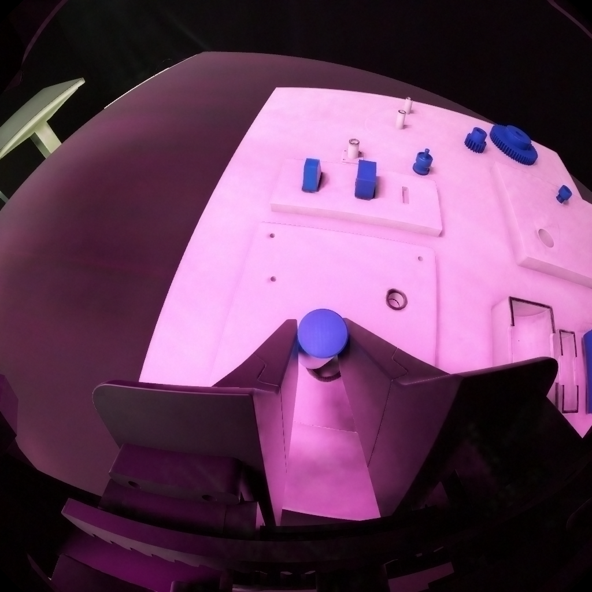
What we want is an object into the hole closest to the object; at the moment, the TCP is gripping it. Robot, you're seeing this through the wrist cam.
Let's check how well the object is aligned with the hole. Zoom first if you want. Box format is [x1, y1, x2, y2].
[260, 290, 370, 400]
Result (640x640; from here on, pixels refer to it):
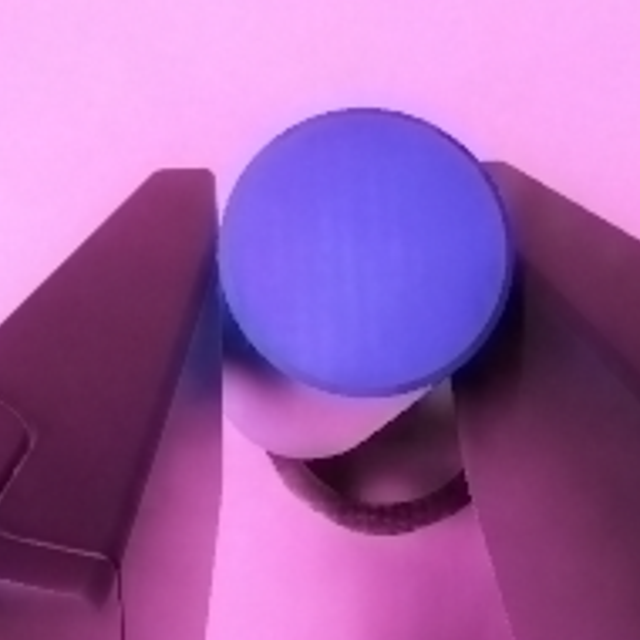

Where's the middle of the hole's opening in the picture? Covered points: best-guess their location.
(385, 402)

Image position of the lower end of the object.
(306, 363)

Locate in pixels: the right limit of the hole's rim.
(488, 399)

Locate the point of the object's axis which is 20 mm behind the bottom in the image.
(325, 328)

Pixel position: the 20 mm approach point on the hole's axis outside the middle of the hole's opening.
(397, 350)

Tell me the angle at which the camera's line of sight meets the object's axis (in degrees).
8

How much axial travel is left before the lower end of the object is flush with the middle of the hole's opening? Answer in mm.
Unclear when looking along the axis: roughly 0 to 4 mm. A look from the side would settle it.

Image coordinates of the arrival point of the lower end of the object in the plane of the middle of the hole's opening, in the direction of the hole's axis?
(306, 368)

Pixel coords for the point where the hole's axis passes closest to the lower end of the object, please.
(386, 398)

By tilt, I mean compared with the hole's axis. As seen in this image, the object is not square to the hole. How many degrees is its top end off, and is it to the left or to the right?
4 degrees, to the right

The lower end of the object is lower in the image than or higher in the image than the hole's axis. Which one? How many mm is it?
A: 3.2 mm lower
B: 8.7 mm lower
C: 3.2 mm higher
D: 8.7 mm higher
C

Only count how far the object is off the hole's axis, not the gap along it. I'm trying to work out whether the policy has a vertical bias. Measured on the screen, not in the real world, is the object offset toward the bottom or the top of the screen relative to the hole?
Top

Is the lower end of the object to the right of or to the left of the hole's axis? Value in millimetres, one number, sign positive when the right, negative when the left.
-6.6

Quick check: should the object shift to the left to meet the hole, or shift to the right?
It should shift to the right.
